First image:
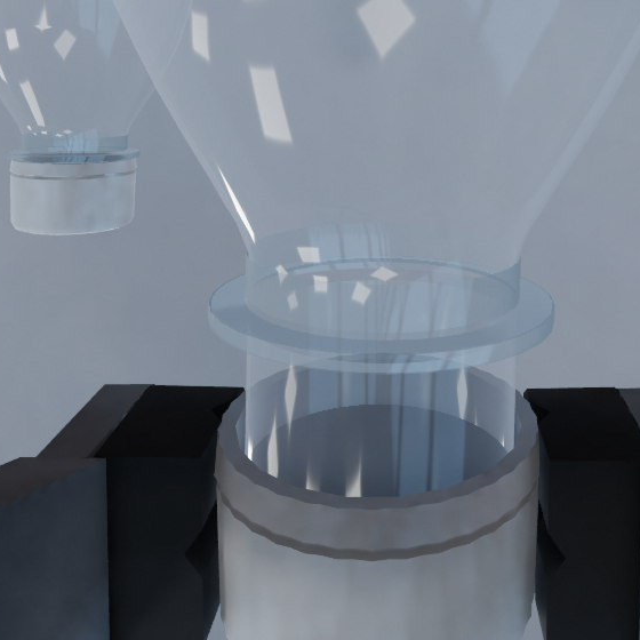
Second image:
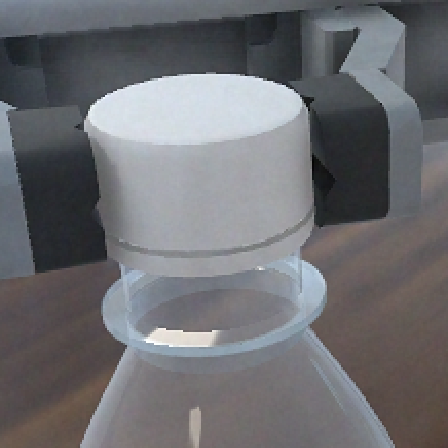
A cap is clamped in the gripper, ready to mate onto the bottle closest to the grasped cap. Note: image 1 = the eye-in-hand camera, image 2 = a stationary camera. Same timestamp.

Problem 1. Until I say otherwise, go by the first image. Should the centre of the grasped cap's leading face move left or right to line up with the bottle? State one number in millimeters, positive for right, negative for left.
+0.1
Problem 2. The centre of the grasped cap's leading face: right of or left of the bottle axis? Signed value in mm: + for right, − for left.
-0.1
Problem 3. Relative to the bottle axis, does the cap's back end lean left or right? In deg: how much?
right, 1 degree
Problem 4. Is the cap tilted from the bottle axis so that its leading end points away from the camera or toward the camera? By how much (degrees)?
toward, 2 degrees
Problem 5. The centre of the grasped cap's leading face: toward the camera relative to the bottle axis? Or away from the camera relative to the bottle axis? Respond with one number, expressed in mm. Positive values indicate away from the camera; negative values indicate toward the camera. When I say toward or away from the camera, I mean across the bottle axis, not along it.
-0.1
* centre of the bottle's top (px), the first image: (383, 314)
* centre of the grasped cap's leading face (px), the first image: (379, 415)
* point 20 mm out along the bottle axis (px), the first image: (379, 516)
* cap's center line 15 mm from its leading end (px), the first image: (378, 562)
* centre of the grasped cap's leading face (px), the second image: (206, 227)
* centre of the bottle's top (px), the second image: (214, 289)
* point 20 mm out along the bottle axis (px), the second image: (200, 160)
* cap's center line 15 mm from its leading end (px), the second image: (198, 127)
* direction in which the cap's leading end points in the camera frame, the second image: [0.02, 0.87, 0.49]
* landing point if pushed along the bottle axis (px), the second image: (213, 288)
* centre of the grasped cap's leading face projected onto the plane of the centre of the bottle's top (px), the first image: (382, 315)
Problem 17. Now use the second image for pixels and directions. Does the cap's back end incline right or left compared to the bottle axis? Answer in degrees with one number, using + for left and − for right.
-1
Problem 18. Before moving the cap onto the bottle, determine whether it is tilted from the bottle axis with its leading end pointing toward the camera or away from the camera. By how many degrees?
away, 2 degrees
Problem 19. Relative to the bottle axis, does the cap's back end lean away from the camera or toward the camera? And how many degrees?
toward, 2 degrees
